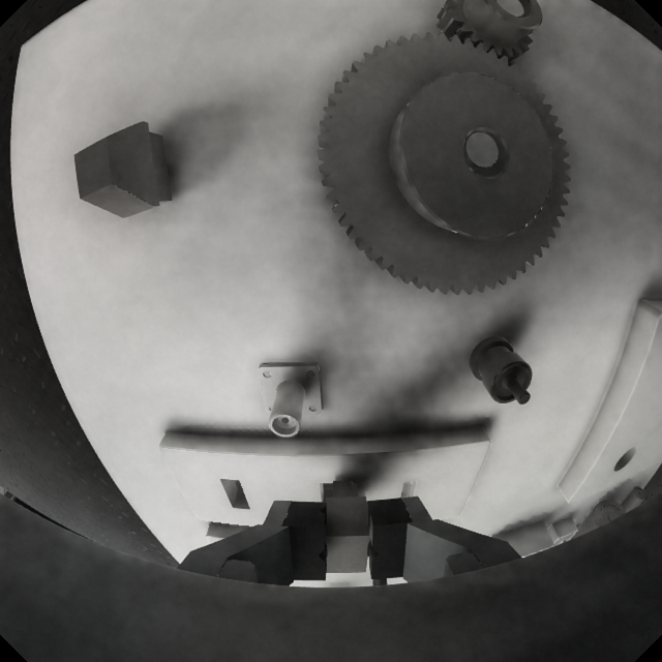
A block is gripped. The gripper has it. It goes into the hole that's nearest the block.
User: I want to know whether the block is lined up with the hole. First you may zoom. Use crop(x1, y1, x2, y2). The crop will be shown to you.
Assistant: crop(300, 440, 440, 580)
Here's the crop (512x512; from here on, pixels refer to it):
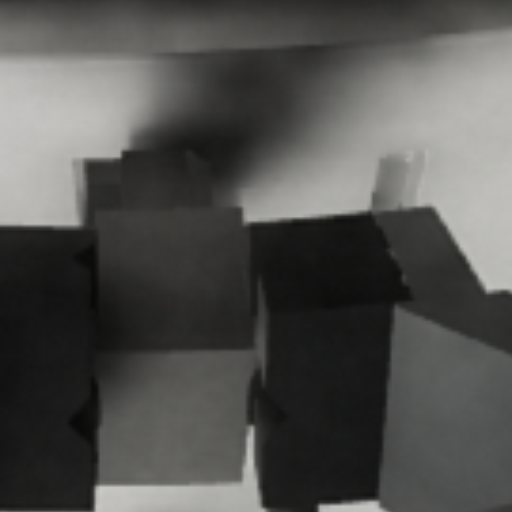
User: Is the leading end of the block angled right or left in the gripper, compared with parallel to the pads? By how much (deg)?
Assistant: 0°
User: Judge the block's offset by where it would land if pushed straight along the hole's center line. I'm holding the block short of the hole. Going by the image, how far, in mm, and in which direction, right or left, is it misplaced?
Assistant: 3.6 mm, right
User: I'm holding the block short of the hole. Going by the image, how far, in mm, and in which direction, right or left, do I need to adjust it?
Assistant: 3.6 mm, left
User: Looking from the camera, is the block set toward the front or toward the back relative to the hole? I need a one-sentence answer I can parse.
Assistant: It is set toward the front.
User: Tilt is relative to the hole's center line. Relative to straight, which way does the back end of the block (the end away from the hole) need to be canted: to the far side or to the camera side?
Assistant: Far side
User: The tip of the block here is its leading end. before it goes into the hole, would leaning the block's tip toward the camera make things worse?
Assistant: no
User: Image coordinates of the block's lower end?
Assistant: x=165, y=209
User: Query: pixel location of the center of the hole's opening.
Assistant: x=128, y=214
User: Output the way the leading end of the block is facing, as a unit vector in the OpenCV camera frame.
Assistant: [0.01, -0.26, 0.97]
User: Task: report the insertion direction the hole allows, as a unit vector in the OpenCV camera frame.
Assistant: [0.00, -0.41, 0.91]
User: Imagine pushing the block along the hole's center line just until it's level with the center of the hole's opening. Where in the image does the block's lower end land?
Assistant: x=164, y=191
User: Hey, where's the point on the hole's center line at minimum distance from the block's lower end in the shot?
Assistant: x=128, y=232
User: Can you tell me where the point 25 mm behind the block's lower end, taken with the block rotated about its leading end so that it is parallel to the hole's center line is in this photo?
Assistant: x=173, y=438
